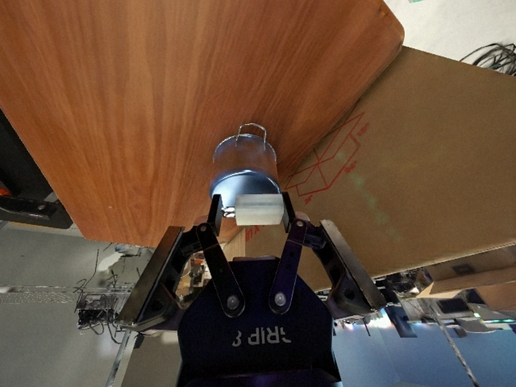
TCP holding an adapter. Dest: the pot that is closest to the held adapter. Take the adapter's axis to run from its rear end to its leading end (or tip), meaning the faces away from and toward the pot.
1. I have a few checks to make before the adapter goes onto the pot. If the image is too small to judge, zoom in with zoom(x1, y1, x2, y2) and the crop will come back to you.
zoom(150, 70, 350, 270)
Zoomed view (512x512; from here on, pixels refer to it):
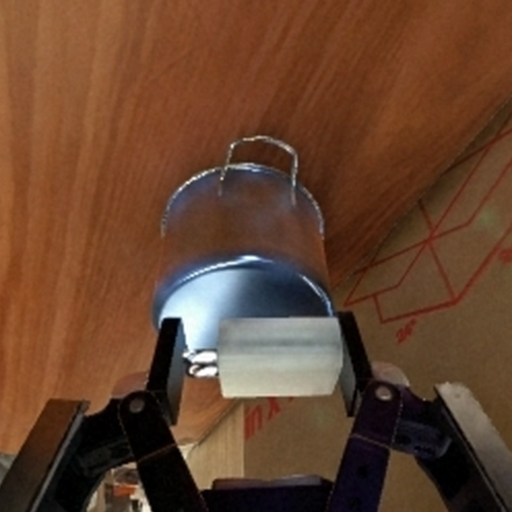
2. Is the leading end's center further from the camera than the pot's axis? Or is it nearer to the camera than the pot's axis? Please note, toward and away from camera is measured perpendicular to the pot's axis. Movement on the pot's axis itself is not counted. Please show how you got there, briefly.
Leading end at [276, 334], pot at [245, 328]
Gap along the axis ≈ 15.7 mm
Pushed straight on, it lands at [275, 307]
Its miss has a component of 19.7 px nearer to the camera
Scale that way ≈ 1.35 px/mm
Offset = 19.7 / 1.35 = 14.6 mm
=> Nearer
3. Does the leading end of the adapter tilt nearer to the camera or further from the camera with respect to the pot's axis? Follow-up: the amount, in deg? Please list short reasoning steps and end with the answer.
Leading end at [276, 334]
20 mm back along its center line: [279, 376]
If it were straight, that would be at [279, 374]
The difference has a component of 2.9 px further from the camera
At about 1.31 px/mm, that's 2.9 / 1.31 = 2.2 mm
Its rear end leans asin(2.2 / 20) = 6° that way, so its leading end points nearer to the camera
=> 6 degrees nearer
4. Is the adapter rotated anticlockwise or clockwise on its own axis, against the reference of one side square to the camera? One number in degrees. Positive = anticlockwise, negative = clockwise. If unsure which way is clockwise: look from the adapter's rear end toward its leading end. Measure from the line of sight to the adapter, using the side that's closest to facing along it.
-4
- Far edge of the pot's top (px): [249, 375]
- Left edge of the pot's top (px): [156, 331]
